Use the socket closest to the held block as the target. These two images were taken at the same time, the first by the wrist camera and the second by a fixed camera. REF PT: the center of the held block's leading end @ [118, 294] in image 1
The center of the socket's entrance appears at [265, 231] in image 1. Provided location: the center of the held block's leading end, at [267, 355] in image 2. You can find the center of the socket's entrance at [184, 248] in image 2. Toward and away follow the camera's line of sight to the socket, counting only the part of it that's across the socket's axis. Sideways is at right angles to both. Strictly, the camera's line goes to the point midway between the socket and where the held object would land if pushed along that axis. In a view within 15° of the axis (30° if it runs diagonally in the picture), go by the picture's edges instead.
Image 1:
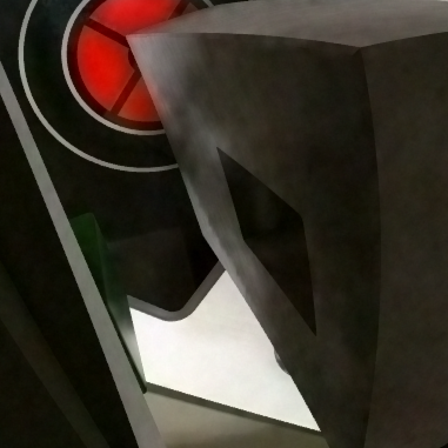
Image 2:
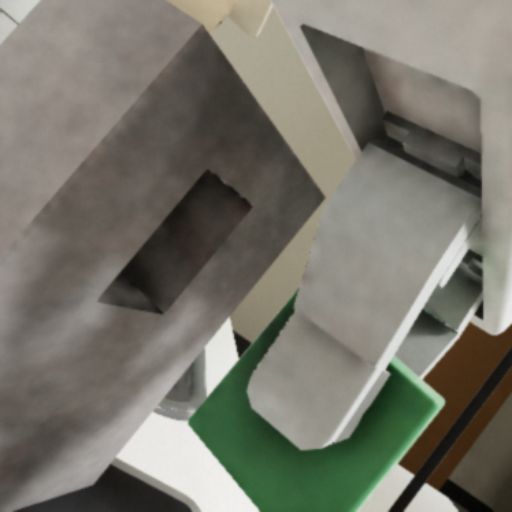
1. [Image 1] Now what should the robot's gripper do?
Swing the held block's tail end 4° toward the bottom of the picture, pivoting on its leading end. Move the held block 7.9 mm to the near side. Then slide it straight in.

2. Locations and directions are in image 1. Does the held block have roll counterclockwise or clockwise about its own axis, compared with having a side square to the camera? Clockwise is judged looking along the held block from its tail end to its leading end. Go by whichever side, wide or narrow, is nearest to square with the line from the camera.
Clockwise
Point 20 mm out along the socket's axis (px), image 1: [174, 269]
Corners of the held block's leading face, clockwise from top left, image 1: [91, 209], [126, 290], [149, 394], [105, 300]
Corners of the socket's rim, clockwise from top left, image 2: [208, 167], [253, 205], [164, 314], [95, 302]
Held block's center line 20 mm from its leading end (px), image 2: [328, 416]
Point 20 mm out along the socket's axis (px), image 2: [238, 297]
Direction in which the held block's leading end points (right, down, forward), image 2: [-0.72, -0.57, 0.38]
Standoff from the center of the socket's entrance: 33.2 mm
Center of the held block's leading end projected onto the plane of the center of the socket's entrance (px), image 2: [177, 271]
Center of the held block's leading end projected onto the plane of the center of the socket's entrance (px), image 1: [257, 236]

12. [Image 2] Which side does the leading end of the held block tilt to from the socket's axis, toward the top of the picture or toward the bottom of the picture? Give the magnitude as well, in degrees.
2° up

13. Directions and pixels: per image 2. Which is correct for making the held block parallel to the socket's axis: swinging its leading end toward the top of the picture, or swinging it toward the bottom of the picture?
Down

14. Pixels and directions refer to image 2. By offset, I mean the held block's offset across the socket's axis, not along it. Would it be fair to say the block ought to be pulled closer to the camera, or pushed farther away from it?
pulled

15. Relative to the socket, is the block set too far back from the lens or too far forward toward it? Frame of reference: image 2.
Too far back from the lens, 5.9 mm.
